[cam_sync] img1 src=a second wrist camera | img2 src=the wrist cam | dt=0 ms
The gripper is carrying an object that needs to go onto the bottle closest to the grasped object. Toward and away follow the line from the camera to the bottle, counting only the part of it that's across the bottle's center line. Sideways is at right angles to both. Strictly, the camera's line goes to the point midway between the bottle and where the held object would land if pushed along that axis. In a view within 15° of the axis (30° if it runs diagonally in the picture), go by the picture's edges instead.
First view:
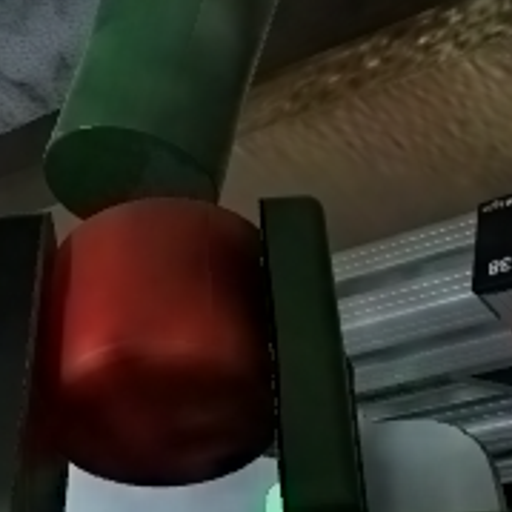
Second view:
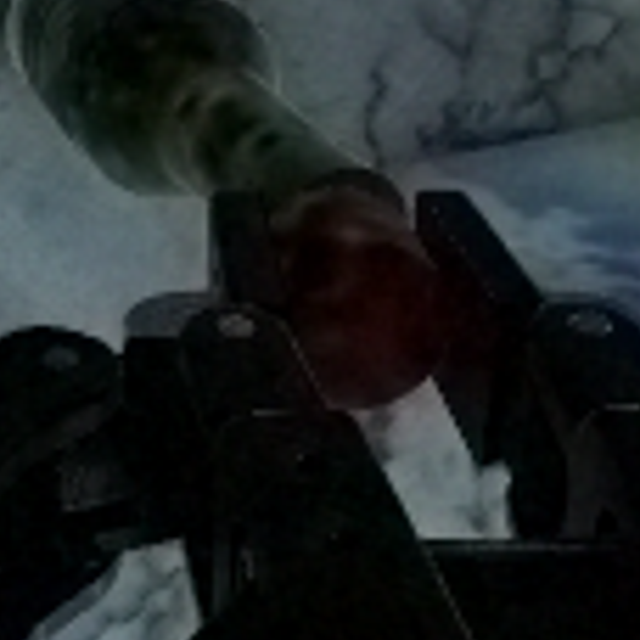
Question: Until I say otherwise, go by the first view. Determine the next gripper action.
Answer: Tilt the object's back end 12 degrees left and 8 degrees away from the camera, pivoting on its leading end. Move the object 6.7 mm left and 2.2 mm away from the camera. Then push it straight on.
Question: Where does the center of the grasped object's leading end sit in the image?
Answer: (165, 273)
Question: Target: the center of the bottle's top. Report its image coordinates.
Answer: (129, 186)
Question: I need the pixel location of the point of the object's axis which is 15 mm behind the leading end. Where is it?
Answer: (166, 394)
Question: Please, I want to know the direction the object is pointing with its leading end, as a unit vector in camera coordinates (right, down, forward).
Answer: [-0.06, -0.59, 0.80]
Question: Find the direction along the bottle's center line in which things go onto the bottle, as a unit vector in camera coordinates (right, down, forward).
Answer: [0.18, -0.65, 0.74]
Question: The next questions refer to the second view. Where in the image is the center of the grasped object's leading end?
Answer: (332, 267)
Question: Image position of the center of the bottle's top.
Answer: (345, 233)
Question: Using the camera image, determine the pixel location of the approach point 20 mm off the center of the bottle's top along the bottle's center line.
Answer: (407, 284)
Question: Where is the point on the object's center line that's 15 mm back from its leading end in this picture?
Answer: (352, 318)
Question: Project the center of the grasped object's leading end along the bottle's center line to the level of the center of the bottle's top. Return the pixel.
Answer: (302, 240)
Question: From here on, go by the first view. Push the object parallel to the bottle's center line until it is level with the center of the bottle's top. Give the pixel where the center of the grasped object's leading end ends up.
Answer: (188, 192)
